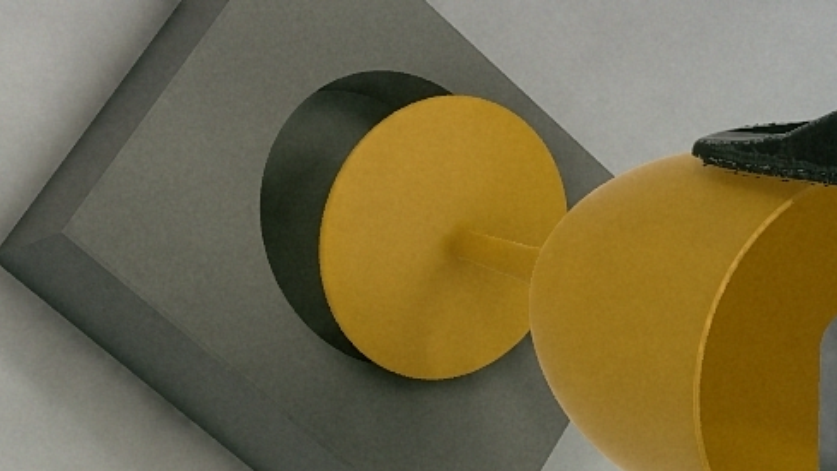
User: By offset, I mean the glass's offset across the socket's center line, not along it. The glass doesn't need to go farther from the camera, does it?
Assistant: No, it doesn't.

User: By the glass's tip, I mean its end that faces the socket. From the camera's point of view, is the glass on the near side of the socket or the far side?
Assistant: The far side.

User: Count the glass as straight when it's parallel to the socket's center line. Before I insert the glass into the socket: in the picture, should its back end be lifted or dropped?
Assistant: Lifted

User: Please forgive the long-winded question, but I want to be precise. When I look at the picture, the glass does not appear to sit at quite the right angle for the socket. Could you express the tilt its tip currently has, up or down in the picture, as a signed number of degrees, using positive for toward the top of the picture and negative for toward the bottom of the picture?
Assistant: +16°

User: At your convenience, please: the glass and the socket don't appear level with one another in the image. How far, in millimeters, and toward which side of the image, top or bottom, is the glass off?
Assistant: Toward the bottom, 9 mm

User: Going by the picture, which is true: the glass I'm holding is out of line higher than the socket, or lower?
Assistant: lower
